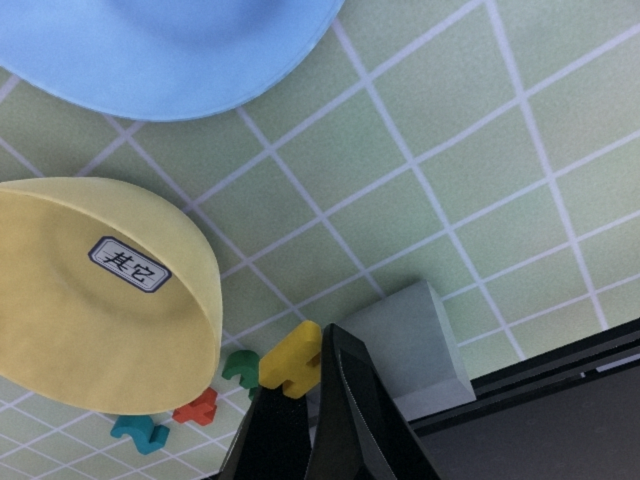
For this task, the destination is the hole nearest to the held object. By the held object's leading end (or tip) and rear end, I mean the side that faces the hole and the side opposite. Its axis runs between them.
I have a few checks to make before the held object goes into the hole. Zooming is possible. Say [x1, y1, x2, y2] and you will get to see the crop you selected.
[260, 300, 430, 470]
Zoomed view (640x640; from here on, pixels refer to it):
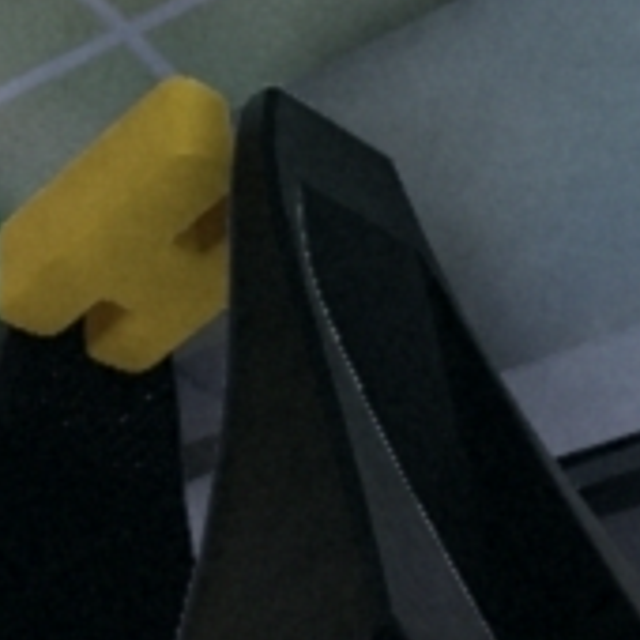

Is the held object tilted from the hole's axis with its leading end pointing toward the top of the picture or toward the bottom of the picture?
up

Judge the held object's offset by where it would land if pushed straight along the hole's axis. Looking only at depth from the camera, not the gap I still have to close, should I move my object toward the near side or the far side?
Toward the far side.

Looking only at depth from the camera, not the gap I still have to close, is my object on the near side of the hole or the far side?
It's on the near side.

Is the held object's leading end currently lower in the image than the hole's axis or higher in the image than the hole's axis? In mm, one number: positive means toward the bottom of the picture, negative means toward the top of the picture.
-5.7

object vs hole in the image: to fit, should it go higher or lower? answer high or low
low

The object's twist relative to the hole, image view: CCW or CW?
CCW

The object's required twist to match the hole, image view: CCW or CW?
CW

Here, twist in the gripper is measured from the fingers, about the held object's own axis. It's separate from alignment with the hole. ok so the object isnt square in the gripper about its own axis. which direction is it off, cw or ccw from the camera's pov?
ccw

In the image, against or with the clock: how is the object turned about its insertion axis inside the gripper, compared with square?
against the clock

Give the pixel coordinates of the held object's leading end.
(228, 262)

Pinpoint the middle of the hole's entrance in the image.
(274, 364)

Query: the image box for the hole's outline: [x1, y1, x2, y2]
[160, 274, 395, 453]

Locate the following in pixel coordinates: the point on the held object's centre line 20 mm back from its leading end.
(96, 201)

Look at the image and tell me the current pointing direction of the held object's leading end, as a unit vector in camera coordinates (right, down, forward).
[0.73, 0.51, 0.45]

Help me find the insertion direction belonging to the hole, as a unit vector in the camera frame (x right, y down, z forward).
[0.62, 0.68, 0.40]

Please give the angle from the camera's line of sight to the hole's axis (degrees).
48°

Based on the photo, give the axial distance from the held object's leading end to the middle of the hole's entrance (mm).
16.1 mm

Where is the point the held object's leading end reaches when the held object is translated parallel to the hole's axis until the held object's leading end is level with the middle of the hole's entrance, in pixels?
(309, 330)

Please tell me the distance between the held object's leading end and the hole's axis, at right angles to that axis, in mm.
5.9 mm
